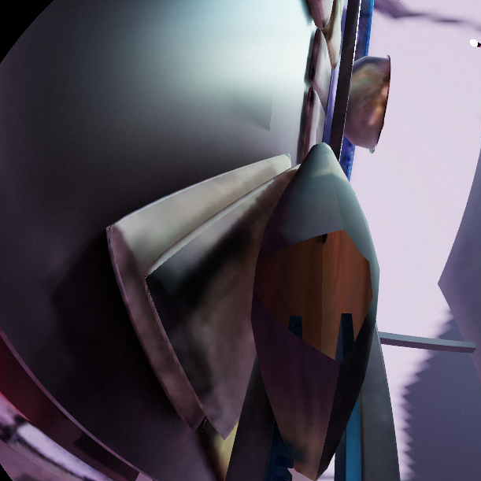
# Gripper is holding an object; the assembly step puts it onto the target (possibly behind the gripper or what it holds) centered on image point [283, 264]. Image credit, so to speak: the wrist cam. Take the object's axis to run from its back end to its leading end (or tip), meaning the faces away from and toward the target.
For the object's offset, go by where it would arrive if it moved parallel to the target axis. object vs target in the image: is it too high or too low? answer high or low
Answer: high
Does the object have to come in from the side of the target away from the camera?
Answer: No
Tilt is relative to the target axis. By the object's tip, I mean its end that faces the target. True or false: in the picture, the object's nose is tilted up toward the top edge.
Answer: False
